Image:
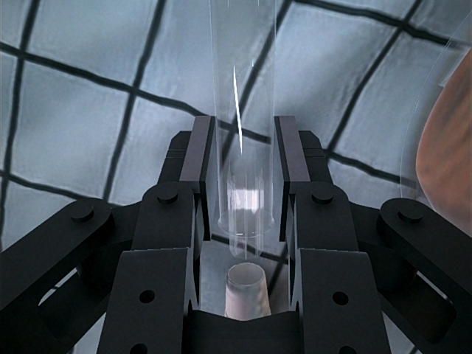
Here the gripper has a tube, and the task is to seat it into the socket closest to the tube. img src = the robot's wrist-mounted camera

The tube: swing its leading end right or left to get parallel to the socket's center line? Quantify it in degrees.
Right, 1°

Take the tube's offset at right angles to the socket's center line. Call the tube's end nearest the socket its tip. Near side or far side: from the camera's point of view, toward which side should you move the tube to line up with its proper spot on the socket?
Near side

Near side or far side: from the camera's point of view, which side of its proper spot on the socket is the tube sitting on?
Far side

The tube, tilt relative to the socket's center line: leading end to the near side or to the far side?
Far side

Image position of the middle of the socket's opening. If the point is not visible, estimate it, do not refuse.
[245, 273]

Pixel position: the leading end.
[246, 249]

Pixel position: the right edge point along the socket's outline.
[263, 272]

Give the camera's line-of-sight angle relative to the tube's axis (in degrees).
54°

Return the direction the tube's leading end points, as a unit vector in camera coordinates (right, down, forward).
[0.02, 0.91, 0.42]

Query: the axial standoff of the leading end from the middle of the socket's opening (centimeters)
0.85 cm

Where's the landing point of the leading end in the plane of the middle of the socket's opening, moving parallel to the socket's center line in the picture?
[247, 267]

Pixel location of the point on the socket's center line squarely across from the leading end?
[244, 255]

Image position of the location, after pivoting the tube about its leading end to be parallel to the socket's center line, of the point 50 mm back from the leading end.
[240, 122]

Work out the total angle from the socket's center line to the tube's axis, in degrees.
2°
